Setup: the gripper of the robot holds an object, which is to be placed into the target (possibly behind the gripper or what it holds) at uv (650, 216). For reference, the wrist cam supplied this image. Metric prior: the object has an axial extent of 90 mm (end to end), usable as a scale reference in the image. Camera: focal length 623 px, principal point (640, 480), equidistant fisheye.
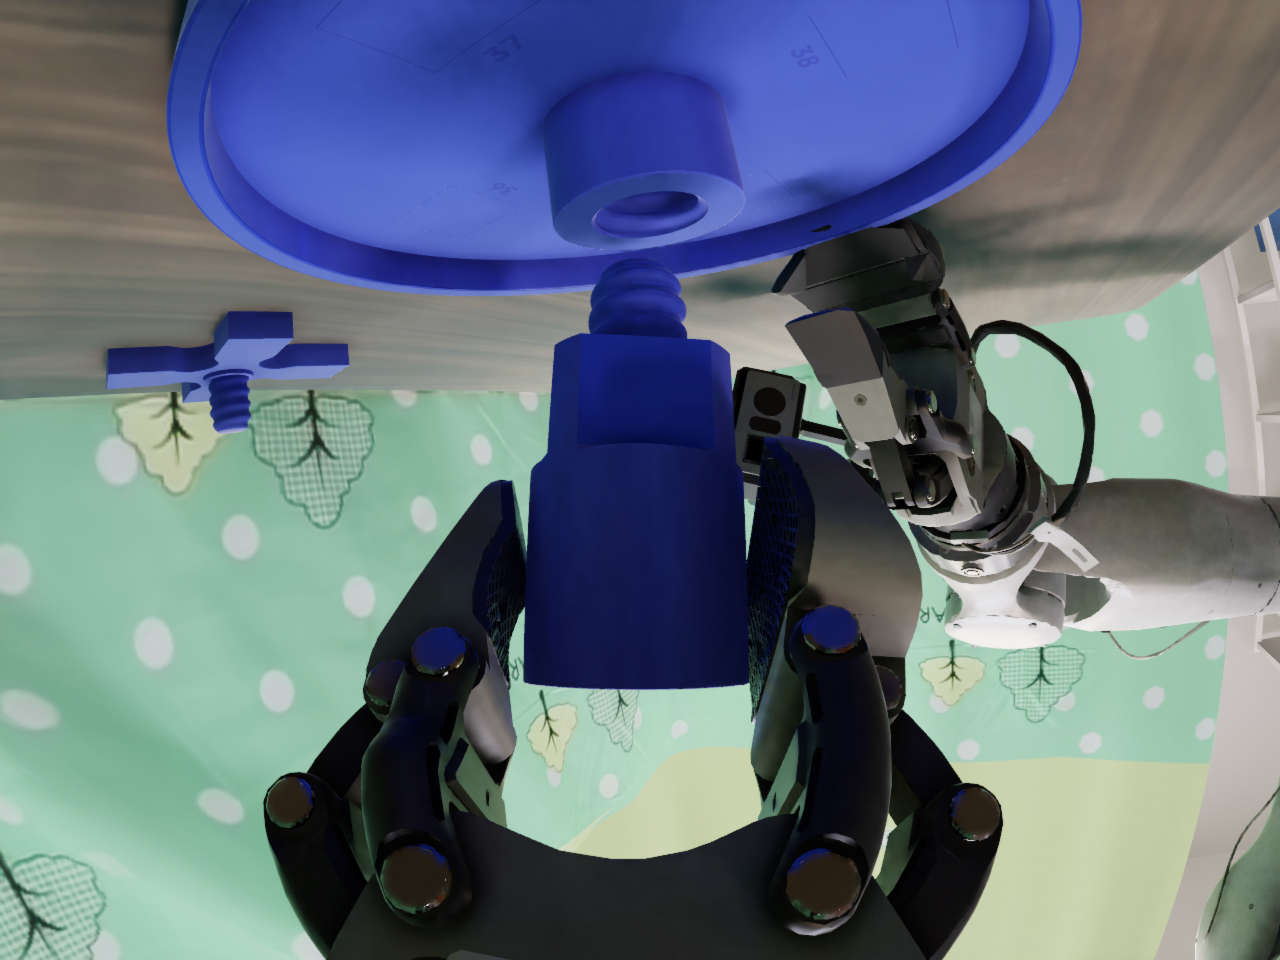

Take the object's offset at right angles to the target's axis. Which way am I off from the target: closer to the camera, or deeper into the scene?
Deeper into the scene.
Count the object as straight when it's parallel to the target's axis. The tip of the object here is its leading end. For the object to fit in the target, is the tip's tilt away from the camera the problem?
Yes
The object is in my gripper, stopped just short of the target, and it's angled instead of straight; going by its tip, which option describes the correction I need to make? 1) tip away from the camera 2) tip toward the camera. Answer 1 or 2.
2
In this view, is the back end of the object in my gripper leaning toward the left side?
Yes
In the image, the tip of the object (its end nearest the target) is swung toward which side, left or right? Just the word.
right
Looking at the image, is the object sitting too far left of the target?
Yes
